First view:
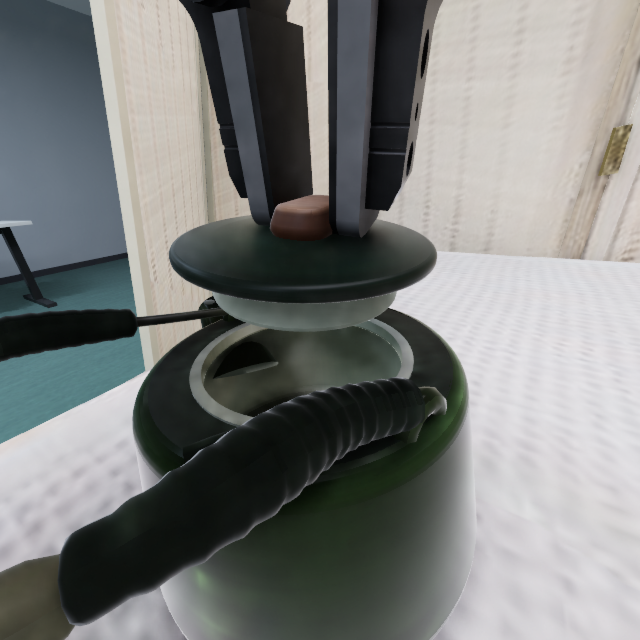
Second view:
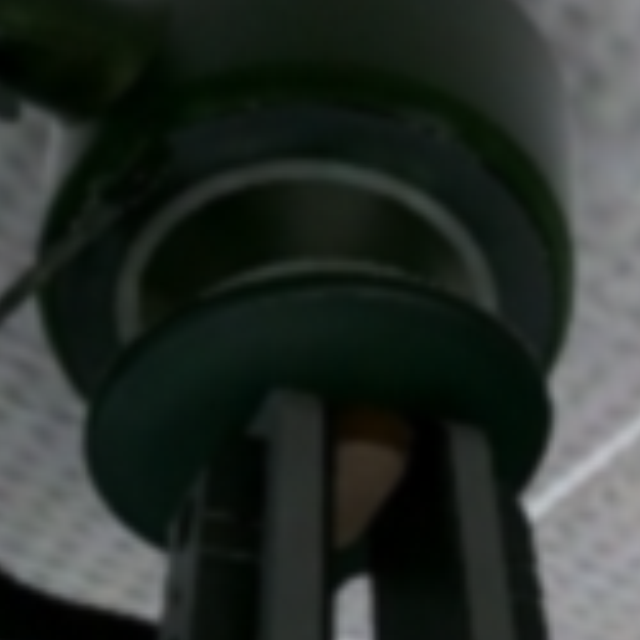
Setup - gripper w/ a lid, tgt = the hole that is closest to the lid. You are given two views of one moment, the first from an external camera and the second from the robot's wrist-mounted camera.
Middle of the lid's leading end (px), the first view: [306, 286]
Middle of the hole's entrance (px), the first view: [302, 349]
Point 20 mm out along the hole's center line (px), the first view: [295, 280]
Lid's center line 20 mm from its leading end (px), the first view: [305, 207]
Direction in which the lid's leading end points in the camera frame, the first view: [-0.02, 0.86, 0.51]
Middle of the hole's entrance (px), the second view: [307, 326]
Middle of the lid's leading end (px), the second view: [317, 380]
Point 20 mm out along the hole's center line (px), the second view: [302, 416]
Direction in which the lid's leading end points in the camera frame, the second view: [-0.10, -0.64, 0.76]
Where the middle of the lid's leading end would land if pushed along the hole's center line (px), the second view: [321, 305]
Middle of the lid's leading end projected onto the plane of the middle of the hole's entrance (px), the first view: [310, 342]
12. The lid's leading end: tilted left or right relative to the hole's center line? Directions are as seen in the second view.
Left
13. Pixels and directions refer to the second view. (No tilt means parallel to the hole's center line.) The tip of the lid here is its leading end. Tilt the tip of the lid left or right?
Right
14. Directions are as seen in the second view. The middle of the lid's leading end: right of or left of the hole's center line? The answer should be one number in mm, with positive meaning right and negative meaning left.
+2
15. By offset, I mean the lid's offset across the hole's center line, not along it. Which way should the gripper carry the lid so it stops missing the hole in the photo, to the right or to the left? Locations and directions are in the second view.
It should carry it to the left.
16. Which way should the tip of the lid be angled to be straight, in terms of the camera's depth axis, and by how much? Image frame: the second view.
Away from the camera, 6°
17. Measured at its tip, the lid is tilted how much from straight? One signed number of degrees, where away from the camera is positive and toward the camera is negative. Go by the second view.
-6°
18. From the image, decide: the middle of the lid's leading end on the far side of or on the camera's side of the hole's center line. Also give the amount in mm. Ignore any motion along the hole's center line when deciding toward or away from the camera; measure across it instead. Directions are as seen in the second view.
Camera's side, 4 mm
